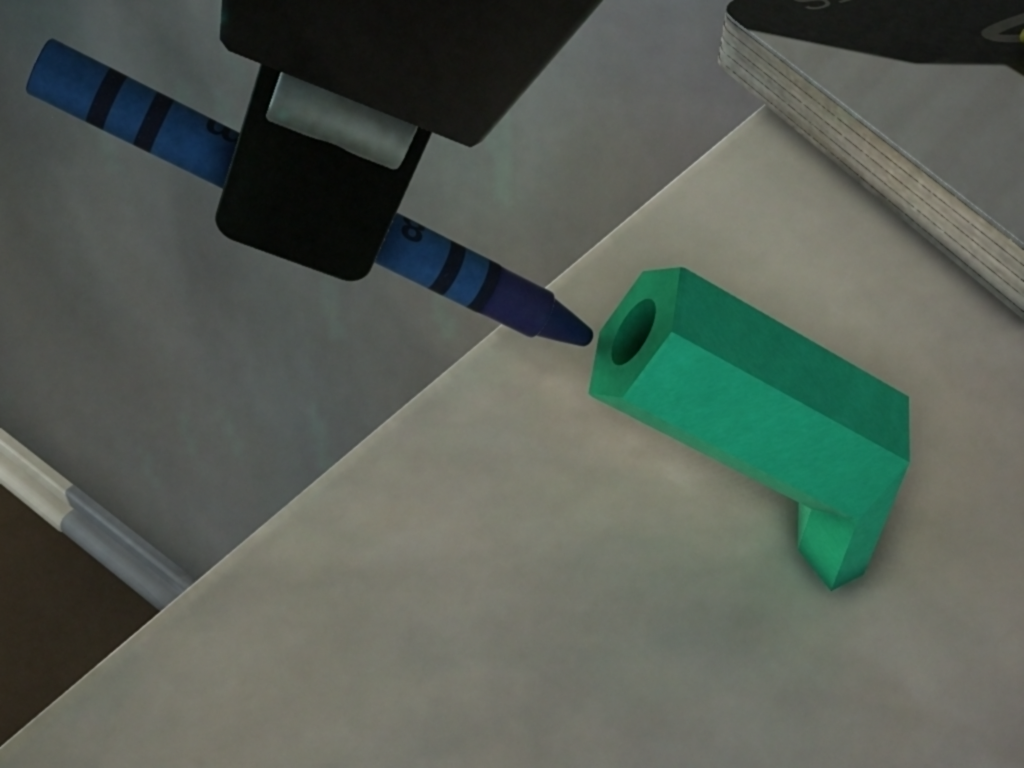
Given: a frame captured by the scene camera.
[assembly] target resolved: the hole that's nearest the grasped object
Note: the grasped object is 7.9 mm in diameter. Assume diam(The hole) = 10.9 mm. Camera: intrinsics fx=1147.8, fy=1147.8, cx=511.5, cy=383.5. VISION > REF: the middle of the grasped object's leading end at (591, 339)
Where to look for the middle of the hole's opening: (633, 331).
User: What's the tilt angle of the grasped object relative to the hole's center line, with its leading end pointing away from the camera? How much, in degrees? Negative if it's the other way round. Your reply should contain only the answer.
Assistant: -1
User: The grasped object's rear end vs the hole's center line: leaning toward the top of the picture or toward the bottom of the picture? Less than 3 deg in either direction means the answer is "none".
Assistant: none
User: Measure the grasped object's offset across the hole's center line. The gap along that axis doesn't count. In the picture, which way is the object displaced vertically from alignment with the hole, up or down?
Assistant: Down
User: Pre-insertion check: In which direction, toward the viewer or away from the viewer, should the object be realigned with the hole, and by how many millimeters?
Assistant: Toward the viewer, 8.8 mm
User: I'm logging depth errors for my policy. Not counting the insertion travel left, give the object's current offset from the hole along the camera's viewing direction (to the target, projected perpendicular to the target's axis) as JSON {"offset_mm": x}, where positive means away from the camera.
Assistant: {"offset_mm": 8.8}
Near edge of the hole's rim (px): (646, 338)
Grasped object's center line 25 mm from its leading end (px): (449, 269)
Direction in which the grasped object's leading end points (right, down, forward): [0.86, 0.40, 0.32]
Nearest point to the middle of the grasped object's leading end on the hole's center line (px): (623, 326)
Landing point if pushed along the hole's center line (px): (600, 344)
